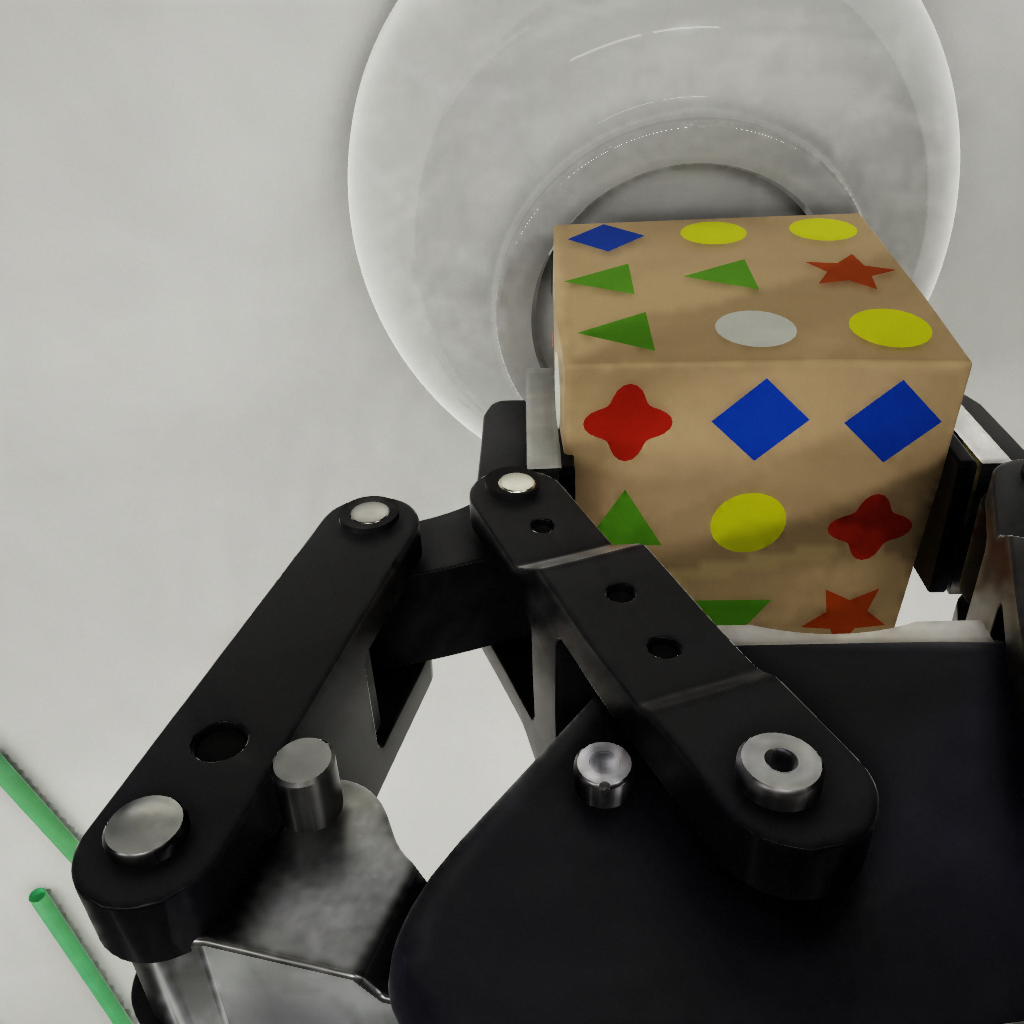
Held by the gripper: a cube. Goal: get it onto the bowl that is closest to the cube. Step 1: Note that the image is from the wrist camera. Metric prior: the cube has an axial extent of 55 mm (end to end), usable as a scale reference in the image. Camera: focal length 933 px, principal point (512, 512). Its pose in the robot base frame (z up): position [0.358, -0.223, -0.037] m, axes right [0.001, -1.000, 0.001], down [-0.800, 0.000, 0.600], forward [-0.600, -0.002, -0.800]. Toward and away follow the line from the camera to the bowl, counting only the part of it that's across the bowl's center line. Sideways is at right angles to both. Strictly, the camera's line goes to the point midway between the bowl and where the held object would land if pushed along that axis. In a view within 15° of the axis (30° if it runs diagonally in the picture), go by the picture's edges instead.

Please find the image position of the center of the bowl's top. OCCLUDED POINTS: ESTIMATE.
(683, 318)

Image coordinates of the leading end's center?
(693, 353)

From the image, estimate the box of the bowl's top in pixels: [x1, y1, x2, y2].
[497, 127, 874, 470]

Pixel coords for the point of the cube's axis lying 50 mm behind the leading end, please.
(741, 505)

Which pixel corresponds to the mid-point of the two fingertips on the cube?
(706, 414)

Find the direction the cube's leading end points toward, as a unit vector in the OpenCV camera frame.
[0.01, -0.60, 0.80]

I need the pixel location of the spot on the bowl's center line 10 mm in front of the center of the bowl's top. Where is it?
(691, 341)

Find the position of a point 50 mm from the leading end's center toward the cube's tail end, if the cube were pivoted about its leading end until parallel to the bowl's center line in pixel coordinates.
(745, 506)

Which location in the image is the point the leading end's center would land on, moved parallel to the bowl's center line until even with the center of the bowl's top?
(687, 336)

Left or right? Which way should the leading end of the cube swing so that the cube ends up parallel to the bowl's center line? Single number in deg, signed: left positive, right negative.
1

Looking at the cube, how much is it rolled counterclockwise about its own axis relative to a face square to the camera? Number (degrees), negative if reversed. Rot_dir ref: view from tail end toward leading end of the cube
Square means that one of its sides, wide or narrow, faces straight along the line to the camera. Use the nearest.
-19

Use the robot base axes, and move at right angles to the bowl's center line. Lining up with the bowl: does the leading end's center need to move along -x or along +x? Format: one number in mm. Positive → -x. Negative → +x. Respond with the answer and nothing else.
-3.9

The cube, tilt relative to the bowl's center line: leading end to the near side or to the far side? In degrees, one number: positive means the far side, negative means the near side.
1

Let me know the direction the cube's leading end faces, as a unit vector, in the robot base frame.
[0.00, -0.01, -1.00]

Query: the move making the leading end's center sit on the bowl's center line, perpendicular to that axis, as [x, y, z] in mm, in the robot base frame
[3.9, 1.3, 0.0]

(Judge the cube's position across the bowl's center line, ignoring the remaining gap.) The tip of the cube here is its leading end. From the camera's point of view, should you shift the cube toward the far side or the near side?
The near side
